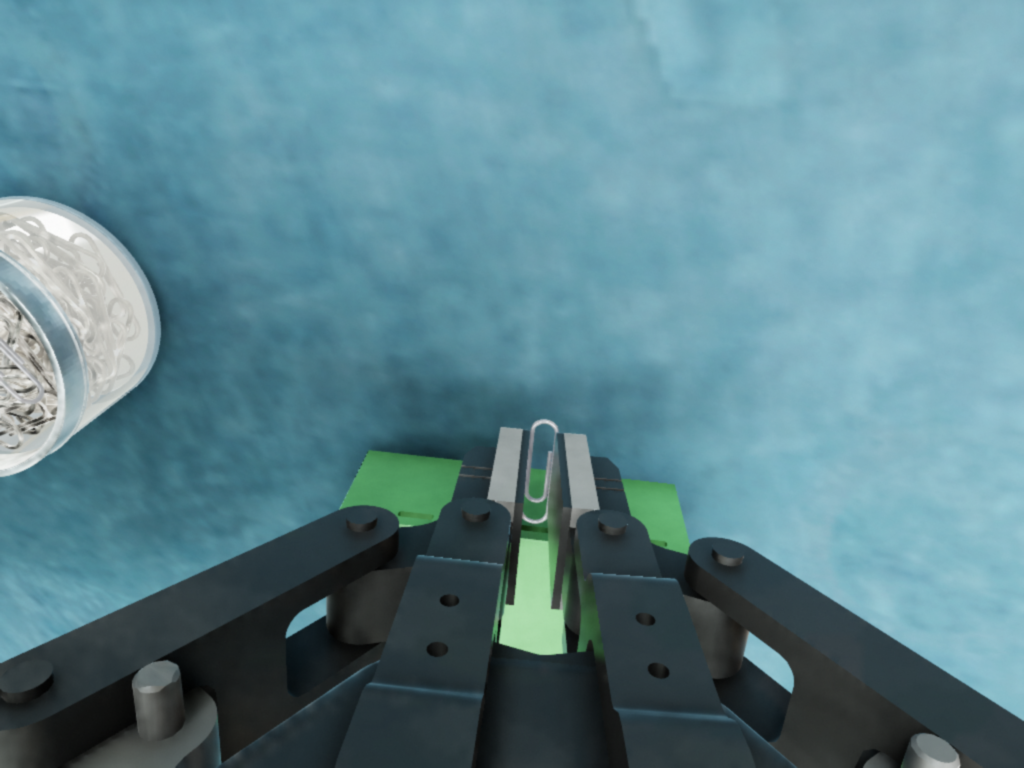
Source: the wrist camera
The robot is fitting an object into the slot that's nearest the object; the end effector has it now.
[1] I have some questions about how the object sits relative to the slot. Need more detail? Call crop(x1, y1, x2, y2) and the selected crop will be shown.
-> crop(470, 400, 610, 540)
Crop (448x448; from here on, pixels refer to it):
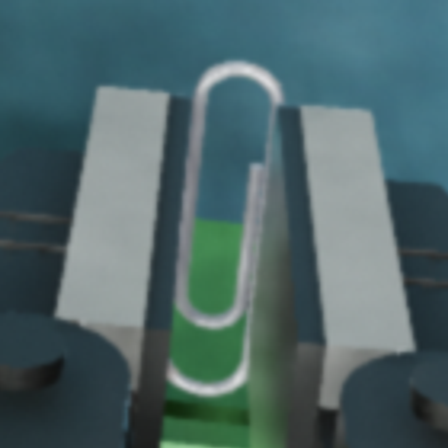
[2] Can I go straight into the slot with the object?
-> Not yet. Twist the object 5 deg counterclockwise, as seen from its back end. Then guide it straight in.
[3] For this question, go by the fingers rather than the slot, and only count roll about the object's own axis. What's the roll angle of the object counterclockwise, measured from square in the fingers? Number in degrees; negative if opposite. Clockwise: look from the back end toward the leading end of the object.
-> -6
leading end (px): (200, 394)
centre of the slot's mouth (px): (198, 411)
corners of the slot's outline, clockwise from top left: (142, 397), (255, 409), (255, 427), (141, 413)
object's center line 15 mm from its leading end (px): (218, 228)
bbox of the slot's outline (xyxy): [141, 397, 255, 427]
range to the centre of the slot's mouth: 17.5 cm
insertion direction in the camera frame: [-0.09, 0.90, 0.43]
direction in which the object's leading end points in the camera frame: [-0.07, 0.90, 0.44]
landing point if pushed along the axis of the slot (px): (198, 409)
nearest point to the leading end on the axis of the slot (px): (200, 396)
